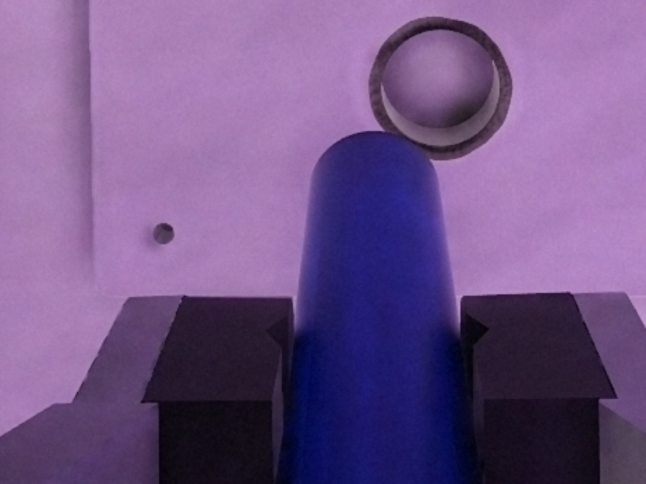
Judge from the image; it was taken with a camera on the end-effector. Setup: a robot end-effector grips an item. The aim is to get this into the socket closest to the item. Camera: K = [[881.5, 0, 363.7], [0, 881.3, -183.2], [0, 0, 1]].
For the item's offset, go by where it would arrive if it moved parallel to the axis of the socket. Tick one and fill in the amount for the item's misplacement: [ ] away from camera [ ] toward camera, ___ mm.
Away from camera, 1.7 mm
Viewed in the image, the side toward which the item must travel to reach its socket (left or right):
Right
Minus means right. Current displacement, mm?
10.4 mm
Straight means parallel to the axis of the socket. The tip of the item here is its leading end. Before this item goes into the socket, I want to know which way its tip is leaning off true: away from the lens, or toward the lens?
Toward the lens
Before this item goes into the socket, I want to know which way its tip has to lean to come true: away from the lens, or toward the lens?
Away from the lens
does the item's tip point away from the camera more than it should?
no
